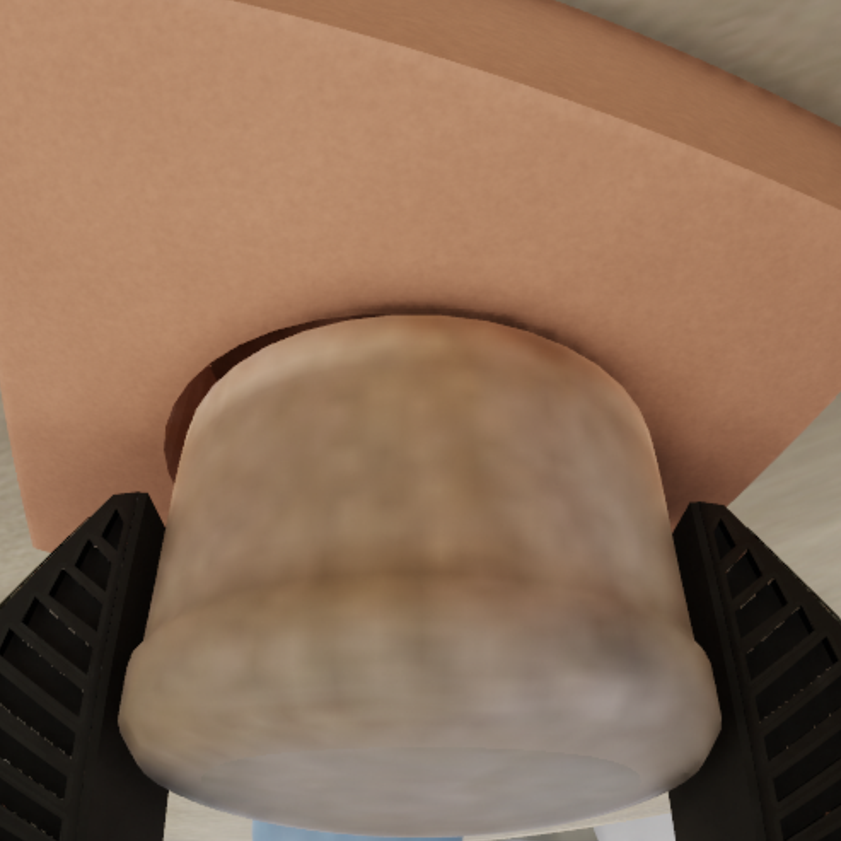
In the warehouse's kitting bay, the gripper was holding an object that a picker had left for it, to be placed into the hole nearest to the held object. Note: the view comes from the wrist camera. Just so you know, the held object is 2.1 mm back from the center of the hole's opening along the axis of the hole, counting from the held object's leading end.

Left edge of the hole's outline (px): [169, 476]
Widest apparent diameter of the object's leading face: 462 px
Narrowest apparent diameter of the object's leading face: 282 px

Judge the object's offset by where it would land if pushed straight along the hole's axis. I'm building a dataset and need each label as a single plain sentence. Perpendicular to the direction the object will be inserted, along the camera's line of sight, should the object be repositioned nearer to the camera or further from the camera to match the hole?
It should be repositioned further from the camera.

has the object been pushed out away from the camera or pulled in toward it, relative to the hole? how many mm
pulled in toward the camera, 3.9 mm
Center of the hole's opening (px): [395, 487]

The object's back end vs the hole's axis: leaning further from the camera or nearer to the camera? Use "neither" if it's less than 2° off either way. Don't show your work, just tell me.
neither
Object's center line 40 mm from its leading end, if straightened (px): [417, 772]
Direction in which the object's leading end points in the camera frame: [-0.04, -0.70, 0.72]
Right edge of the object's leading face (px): [643, 485]
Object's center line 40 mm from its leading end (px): [420, 771]
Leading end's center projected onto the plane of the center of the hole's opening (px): [418, 472]

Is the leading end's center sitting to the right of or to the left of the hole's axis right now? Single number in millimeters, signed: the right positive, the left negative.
3.2
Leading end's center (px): [418, 484]
